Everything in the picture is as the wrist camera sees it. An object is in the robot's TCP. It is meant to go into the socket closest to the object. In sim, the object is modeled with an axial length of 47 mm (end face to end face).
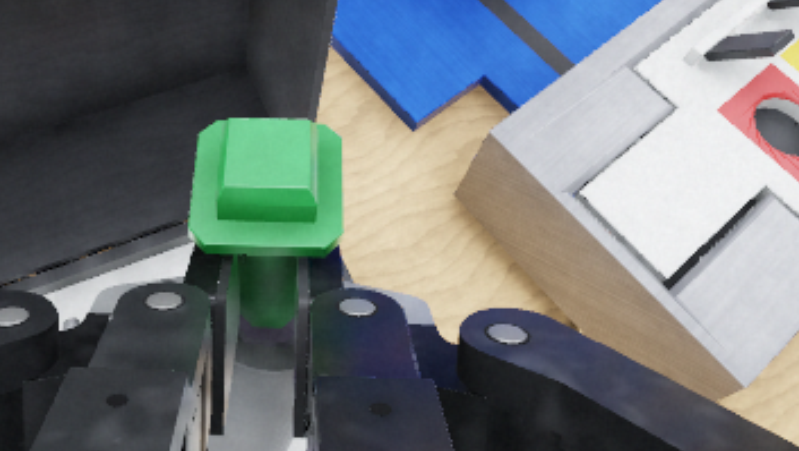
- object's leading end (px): (269, 295)
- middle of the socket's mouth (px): (267, 302)
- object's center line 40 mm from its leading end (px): (268, 176)
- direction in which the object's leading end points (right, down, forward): [-0.02, 0.65, 0.76]
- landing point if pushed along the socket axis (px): (266, 303)
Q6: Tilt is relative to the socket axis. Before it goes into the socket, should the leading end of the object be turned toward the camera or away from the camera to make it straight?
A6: toward
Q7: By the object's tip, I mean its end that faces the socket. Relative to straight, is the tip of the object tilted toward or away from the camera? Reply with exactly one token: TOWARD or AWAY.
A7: AWAY
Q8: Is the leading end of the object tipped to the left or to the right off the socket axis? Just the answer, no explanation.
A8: right
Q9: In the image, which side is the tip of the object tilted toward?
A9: Right
